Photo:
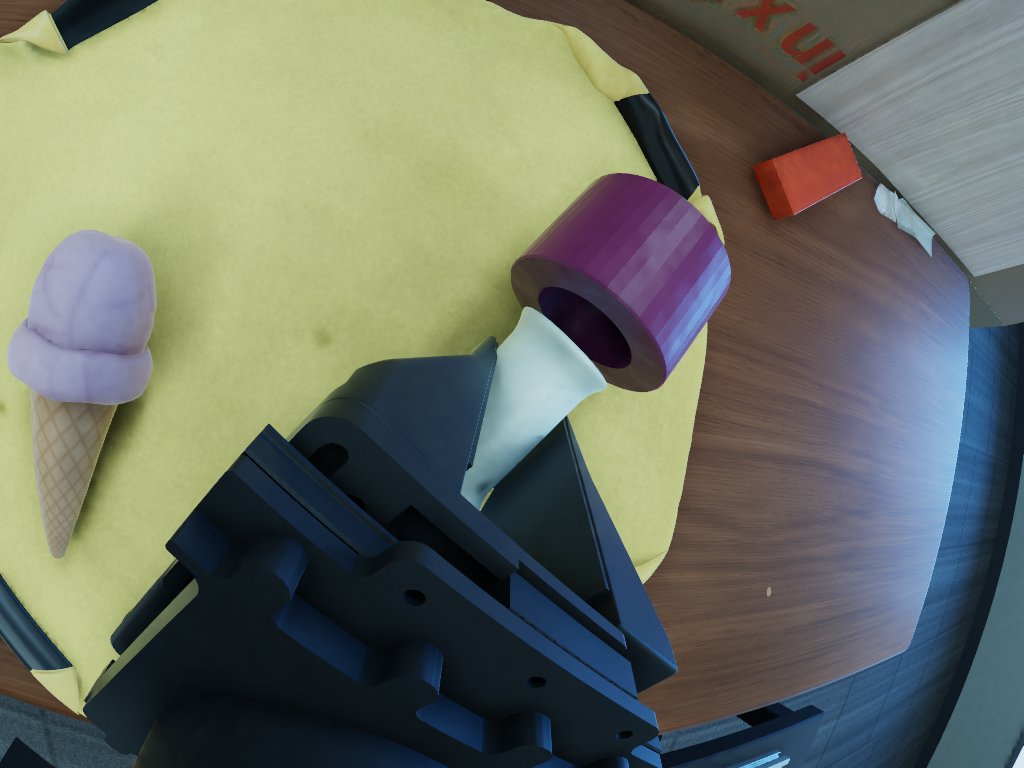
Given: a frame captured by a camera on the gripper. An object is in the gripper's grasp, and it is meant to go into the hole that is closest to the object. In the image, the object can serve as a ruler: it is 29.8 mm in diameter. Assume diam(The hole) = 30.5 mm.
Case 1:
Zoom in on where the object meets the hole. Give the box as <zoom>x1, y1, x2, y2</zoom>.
<zoom>480, 240, 700, 460</zoom>
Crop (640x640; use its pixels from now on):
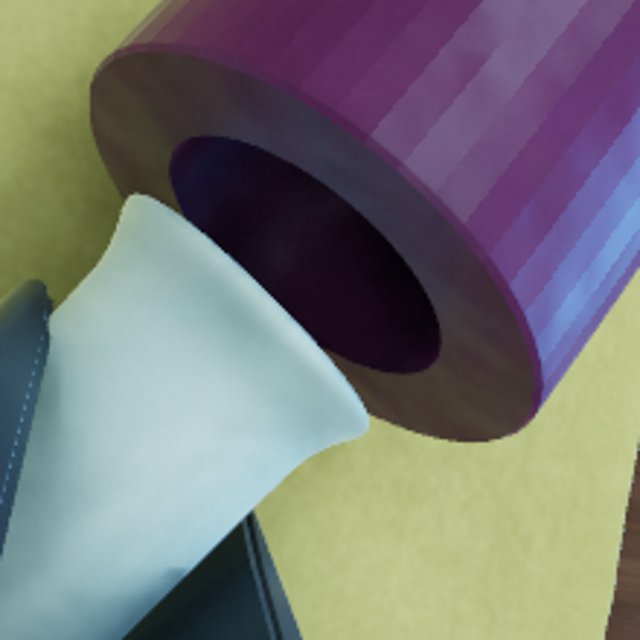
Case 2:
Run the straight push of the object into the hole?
Not yet. Swing the object's back end 5 deg right and 14 deg closer to the camera, pivoting on its leading end. Then push it straight in.
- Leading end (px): (254, 307)
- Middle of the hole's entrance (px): (301, 259)
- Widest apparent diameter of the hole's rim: 336 px
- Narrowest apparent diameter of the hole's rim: 133 px
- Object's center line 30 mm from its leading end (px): (19, 544)
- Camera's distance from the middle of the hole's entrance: 14.0 cm
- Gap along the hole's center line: 6.4 mm
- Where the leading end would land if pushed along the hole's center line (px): (296, 256)
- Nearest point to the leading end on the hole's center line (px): (259, 310)
